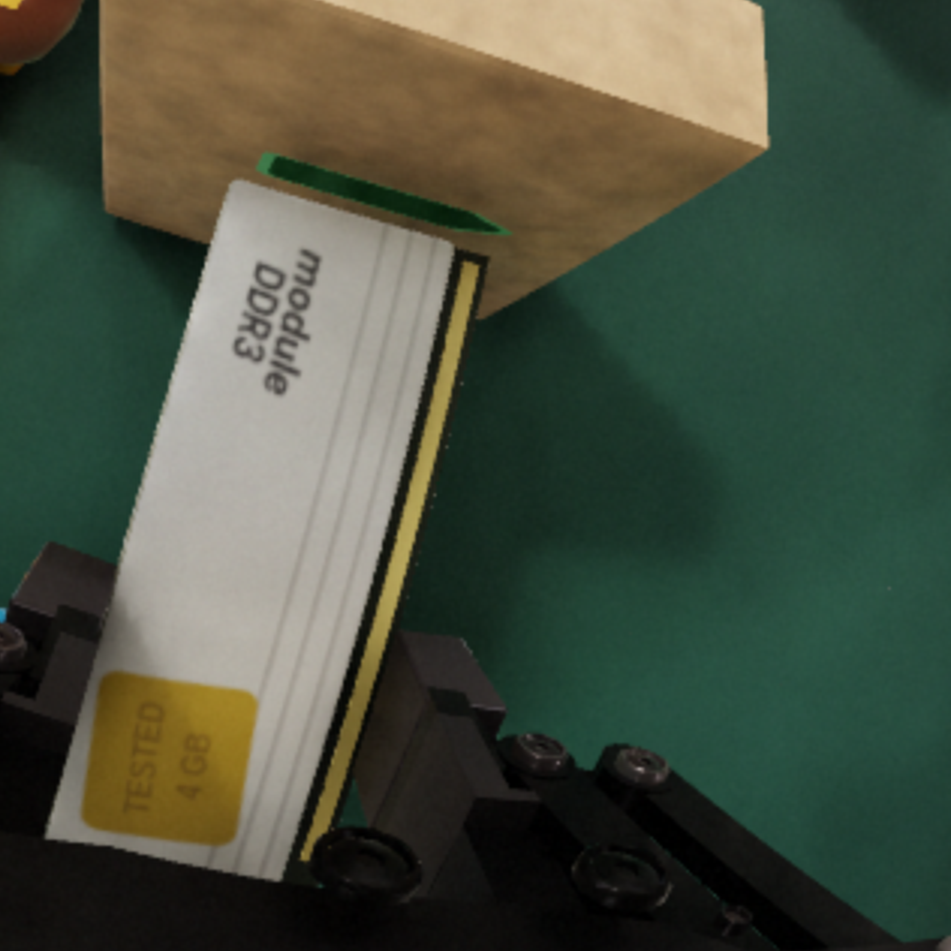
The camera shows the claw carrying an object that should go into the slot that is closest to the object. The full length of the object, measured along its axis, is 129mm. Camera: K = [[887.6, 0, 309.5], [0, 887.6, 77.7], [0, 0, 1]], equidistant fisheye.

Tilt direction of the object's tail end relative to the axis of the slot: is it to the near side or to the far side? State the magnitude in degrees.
7° to the far side

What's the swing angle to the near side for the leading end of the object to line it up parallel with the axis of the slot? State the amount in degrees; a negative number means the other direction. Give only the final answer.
-7

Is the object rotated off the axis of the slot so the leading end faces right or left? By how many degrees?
2° right

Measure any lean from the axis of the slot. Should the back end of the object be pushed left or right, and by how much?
Right, 2°

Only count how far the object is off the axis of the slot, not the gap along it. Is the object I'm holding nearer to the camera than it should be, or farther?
It's nearer than it should be.

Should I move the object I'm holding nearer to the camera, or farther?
I should move it farther.
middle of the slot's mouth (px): (388,199)
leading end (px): (362,221)
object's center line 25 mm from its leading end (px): (305,438)
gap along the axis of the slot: 8.6 mm
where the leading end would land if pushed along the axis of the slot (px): (377,153)
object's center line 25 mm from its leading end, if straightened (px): (312,438)
